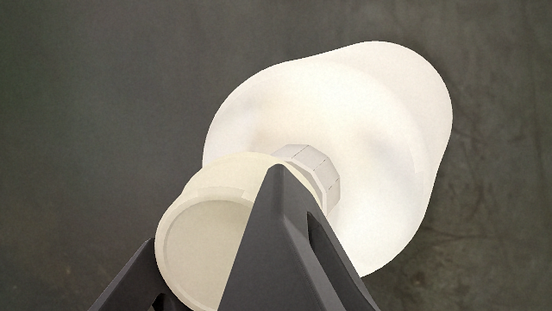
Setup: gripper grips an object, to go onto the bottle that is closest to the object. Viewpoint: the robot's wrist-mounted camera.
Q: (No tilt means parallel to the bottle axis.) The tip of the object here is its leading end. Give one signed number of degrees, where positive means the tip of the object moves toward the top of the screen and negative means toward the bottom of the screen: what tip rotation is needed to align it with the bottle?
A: -4
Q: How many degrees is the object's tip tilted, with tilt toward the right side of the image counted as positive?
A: -6°
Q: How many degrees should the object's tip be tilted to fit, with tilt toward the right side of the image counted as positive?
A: 6°
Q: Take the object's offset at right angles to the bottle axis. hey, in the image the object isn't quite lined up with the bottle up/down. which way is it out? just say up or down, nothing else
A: up
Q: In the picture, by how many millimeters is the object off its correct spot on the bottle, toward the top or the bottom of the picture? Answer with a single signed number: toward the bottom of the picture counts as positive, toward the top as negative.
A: -7 mm
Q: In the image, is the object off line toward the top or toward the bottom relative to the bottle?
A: Toward the top
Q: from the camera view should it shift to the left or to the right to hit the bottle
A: to the left
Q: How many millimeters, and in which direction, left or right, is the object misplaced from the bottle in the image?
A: 4 mm, right
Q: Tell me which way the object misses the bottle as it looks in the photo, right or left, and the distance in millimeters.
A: Right, 4 millimeters
